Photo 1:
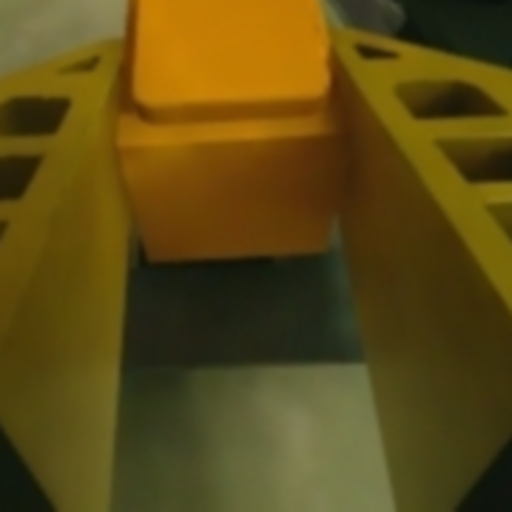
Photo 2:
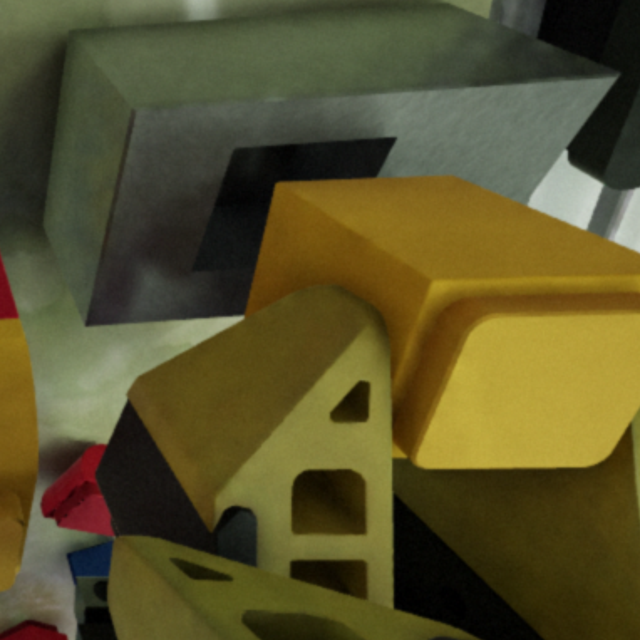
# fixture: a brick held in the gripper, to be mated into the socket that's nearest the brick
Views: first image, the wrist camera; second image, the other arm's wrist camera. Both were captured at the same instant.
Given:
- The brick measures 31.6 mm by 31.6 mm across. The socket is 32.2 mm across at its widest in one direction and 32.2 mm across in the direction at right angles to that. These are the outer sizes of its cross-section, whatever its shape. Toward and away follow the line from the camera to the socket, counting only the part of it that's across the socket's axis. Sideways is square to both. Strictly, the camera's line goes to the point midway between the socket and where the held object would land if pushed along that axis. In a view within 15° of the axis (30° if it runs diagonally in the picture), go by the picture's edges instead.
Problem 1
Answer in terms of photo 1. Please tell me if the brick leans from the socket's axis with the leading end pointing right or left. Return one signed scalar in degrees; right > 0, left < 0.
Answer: 4
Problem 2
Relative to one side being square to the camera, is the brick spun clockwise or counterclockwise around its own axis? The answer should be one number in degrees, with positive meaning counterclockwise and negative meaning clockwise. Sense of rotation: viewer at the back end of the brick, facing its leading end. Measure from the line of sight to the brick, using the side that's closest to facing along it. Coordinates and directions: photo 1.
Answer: 2
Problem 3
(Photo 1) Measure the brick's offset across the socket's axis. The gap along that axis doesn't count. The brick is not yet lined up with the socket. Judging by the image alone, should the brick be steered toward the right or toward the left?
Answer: Toward the left
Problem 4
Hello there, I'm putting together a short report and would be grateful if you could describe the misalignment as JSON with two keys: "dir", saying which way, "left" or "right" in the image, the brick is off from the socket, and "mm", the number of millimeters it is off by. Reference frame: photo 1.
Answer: {"dir": "right", "mm": 4}
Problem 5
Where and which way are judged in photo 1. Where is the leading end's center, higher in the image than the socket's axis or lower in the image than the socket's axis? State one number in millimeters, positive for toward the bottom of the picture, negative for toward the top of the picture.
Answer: 2
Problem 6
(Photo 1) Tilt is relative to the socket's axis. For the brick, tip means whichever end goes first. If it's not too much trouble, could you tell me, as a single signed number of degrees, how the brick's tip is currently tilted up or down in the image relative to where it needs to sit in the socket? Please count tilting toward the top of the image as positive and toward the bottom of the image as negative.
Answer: -13°
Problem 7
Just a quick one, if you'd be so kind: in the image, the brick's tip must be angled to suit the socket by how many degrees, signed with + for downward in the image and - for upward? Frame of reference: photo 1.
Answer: -13°
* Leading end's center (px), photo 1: (230, 171)
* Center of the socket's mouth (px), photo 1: (207, 180)
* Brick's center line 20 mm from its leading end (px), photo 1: (228, 113)
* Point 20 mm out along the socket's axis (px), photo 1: (211, 152)
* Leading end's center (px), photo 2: (340, 253)
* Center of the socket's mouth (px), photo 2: (286, 209)
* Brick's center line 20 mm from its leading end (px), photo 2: (415, 306)
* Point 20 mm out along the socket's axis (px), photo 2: (345, 270)
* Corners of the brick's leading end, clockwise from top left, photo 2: (275, 181), (453, 174), (400, 319), (242, 323)
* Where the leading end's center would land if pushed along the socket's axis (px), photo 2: (302, 215)
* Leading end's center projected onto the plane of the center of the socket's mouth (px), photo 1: (226, 188)
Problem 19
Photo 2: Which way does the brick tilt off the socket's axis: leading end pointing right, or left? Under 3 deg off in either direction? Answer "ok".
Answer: Left
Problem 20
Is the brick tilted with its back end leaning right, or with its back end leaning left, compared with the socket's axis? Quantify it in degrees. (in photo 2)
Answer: Right, 7 deg
